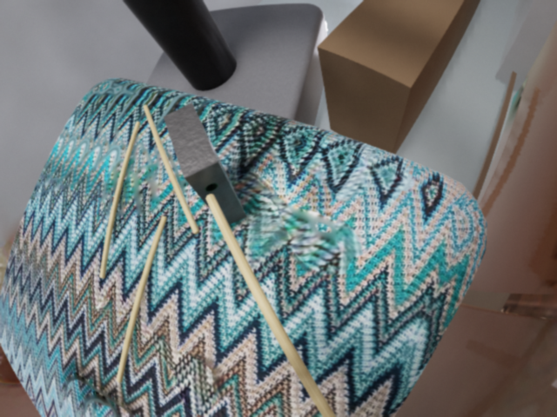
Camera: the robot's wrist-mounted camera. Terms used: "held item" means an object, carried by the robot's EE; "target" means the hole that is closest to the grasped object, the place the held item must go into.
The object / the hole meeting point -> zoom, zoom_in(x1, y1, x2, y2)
zoom_in(150, 160, 250, 260)
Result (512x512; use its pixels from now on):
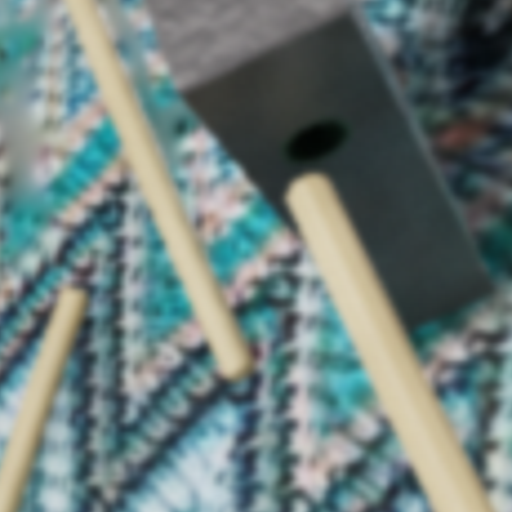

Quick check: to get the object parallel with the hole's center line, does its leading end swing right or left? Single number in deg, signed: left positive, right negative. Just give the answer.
-2

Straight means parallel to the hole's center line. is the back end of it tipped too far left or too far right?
right

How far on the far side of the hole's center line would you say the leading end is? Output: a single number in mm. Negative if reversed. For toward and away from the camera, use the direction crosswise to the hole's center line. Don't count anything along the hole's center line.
-2

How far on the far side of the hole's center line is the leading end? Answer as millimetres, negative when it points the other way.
-2

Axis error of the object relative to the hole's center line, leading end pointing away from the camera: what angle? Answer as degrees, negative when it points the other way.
-2

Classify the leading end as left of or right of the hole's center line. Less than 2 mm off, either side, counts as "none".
Left
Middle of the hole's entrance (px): (316, 141)
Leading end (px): (305, 183)
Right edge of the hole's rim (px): (346, 128)
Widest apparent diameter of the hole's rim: 65 px
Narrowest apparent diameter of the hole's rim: 32 px
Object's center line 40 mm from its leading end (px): (441, 464)
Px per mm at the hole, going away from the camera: 3.8
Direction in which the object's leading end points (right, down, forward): [-0.47, -0.83, 0.30]
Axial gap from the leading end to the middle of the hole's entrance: 6 mm
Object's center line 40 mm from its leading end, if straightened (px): (428, 468)
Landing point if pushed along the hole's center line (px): (289, 144)
